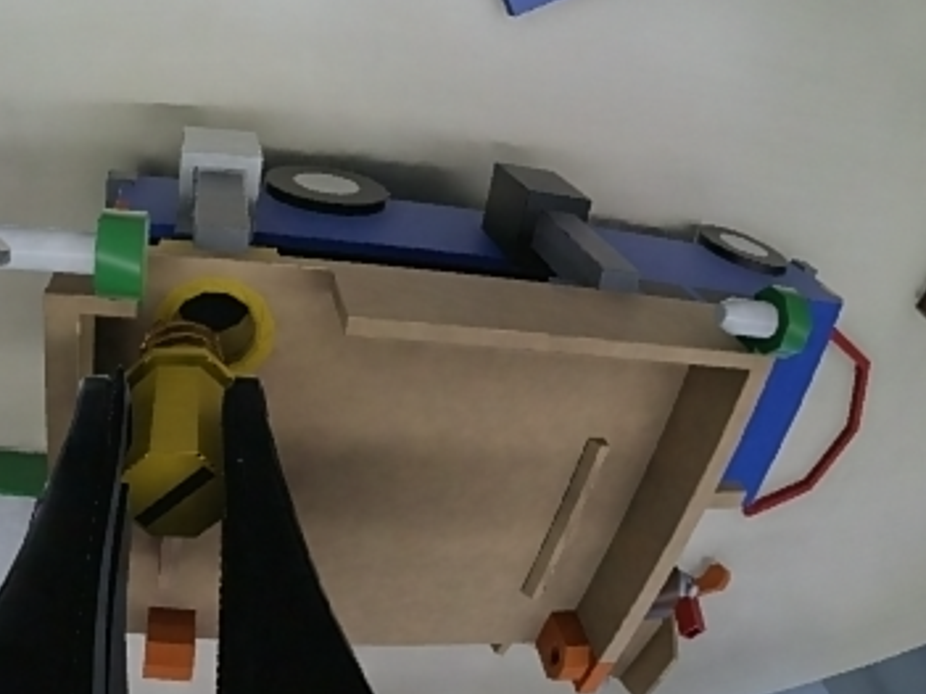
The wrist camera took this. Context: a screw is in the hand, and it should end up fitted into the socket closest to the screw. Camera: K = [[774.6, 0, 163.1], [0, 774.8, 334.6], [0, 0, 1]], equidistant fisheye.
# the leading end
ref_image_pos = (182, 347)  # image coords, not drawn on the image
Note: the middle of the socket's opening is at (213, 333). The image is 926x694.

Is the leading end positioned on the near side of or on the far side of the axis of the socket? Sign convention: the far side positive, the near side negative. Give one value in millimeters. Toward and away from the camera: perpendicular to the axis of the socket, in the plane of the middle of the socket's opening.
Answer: 3.5
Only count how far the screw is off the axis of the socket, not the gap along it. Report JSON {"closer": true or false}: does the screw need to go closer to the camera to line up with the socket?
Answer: {"closer": true}
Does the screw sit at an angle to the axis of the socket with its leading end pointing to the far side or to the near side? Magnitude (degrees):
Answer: 0°
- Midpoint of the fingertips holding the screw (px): (177, 402)
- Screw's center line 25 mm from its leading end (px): (178, 409)
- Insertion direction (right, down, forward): [0.05, -0.47, 0.88]
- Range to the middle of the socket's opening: 17.4 cm
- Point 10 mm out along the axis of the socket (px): (213, 355)
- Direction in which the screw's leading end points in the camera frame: [0.05, -0.47, 0.88]
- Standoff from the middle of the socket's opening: 0.8 mm
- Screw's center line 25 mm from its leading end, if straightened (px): (178, 409)
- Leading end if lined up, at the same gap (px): (213, 335)
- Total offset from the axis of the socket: 7.7 mm
